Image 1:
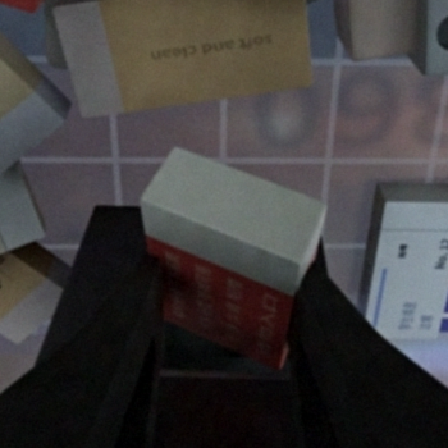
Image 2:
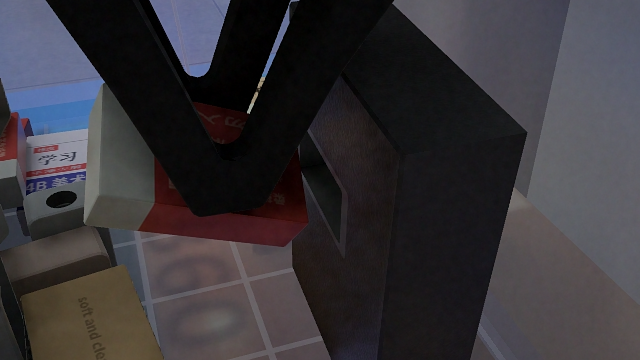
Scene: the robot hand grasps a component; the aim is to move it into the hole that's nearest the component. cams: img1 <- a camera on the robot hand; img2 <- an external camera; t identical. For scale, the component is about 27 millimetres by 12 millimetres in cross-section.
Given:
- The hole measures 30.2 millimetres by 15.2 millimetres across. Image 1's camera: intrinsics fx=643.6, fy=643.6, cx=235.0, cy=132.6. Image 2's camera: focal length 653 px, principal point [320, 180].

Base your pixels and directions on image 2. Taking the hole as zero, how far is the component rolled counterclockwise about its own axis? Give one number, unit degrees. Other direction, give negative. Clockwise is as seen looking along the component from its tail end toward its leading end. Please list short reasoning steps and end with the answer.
Across its leading end, its midline runs from [283, 136] to [297, 236]
Matched to the hole, that would run from [274, 151] to [308, 221]
So it's rolled about 23° clockwise
Answer: -23
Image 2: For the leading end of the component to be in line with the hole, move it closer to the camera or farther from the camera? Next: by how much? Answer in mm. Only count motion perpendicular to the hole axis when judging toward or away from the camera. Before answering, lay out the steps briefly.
Image 2: leading end at [290, 184], hole at [318, 178]
Image 1: leading end at [229, 318], hole at [230, 343]
Let g be the gap along the axis, d the offset away from image 2's camera, and s the offset downward in image 2
s ≈ 0.0 mm
In image 2 it looks 6.7 mm out along the axis: 0.97 g + 0.26 d = 6.7
In image 1 it looks -0.2 mm across the axis (right is positive): 0.78 d - 0.63 s = -0.2
Solving: g = 7.0 mm, d = -0.3 mm
Answer: 0.3 mm farther
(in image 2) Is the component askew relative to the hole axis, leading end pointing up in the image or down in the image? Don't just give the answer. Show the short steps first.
Leading end at [290, 184]
30 mm back along its center line: [162, 163]
If it were straight, that would be at [157, 209]
The difference has a component of 43.4 px up in the image
At about 4.71 px/mm, that's 43.4 / 4.71 = 9.2 mm
Its tail end leans asin(9.2 / 30) = 18° that way, so its leading end points down in the image
Answer: Down
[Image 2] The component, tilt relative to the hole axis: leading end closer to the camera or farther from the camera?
Farther
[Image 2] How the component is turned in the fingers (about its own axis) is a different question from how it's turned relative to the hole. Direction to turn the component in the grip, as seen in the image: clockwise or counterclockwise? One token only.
counterclockwise
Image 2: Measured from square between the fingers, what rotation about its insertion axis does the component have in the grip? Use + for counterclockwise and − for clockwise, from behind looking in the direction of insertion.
-25°
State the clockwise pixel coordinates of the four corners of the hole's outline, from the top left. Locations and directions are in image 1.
[163, 315], [298, 320], [304, 374], [154, 369]
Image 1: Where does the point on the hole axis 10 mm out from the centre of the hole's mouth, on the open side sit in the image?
[231, 307]
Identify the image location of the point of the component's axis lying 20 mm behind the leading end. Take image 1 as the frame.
[231, 273]
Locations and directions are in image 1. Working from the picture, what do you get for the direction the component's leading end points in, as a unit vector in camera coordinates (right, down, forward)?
[-0.02, 0.64, 0.77]
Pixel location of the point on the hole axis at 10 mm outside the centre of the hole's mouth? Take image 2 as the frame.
[277, 186]
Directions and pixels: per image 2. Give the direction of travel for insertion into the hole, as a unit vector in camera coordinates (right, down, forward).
[0.95, -0.18, 0.26]
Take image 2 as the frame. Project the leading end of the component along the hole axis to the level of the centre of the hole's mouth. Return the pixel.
[319, 178]
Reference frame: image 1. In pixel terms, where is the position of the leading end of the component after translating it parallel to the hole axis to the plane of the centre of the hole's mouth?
[229, 344]
